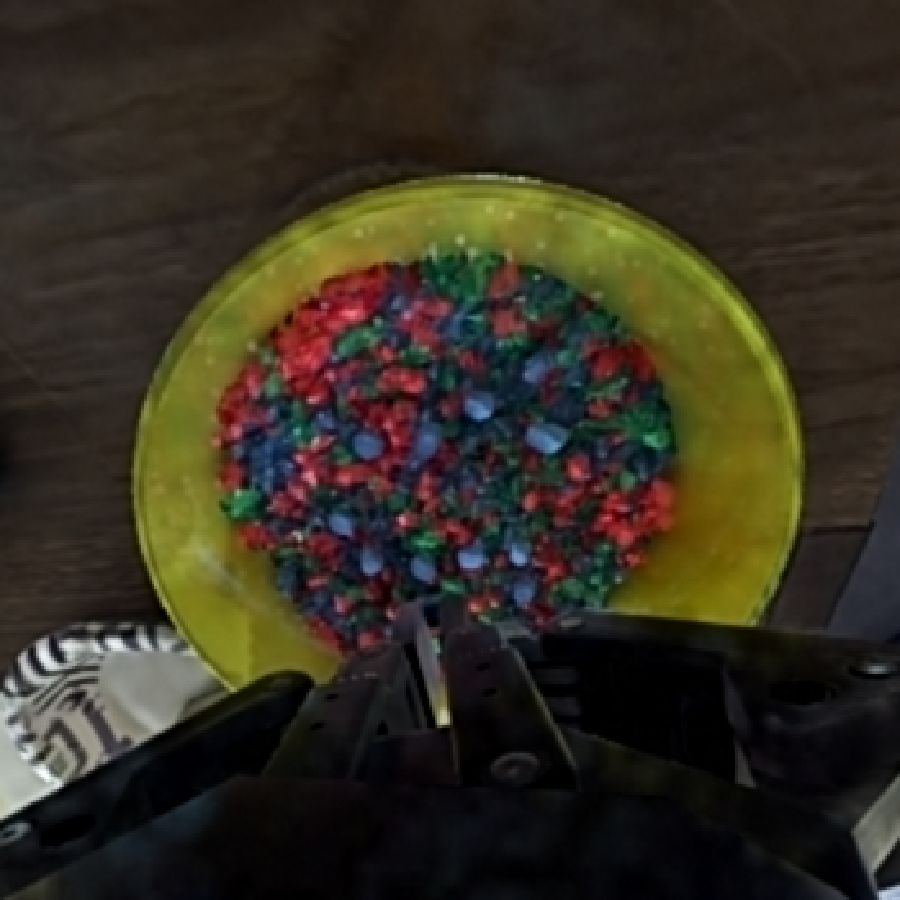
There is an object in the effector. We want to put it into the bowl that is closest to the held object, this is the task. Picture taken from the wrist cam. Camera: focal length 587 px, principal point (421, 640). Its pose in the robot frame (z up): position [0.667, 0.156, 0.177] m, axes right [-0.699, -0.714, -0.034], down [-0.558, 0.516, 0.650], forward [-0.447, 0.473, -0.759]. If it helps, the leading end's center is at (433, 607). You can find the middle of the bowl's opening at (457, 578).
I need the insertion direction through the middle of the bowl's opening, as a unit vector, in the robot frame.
[0.00, 0.00, -1.00]
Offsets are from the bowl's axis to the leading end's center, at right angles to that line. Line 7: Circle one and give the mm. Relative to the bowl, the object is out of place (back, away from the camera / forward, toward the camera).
Back, away from the camera, 3 mm
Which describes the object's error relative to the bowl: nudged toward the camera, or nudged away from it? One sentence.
It's nudged away from the camera.
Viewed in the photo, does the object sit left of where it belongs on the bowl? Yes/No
Yes
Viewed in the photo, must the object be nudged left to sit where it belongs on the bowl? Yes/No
No
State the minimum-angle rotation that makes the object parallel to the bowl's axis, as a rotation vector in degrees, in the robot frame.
[-3, 6, 0]
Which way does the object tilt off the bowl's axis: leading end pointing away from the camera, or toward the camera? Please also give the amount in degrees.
Can't tell exactly from this view: probably between 28.0° toward and 4.0° away. I'd look again from closer, or from another side.
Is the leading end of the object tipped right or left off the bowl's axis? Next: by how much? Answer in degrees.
Unclear from this view: somewhere between 15.0° left and 17.0° right. A closer look or another angle would help.
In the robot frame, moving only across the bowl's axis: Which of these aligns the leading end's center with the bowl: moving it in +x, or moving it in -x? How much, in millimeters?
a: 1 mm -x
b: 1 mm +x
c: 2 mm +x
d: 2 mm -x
d
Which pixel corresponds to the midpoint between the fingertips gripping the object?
(438, 629)
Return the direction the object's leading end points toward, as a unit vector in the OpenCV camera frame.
[-0.07, -0.68, 0.73]
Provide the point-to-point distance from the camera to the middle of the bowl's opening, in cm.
16.5 cm
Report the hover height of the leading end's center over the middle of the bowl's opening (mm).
9
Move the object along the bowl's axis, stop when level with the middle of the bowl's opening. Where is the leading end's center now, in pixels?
(434, 588)
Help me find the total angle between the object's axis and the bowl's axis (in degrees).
6.5
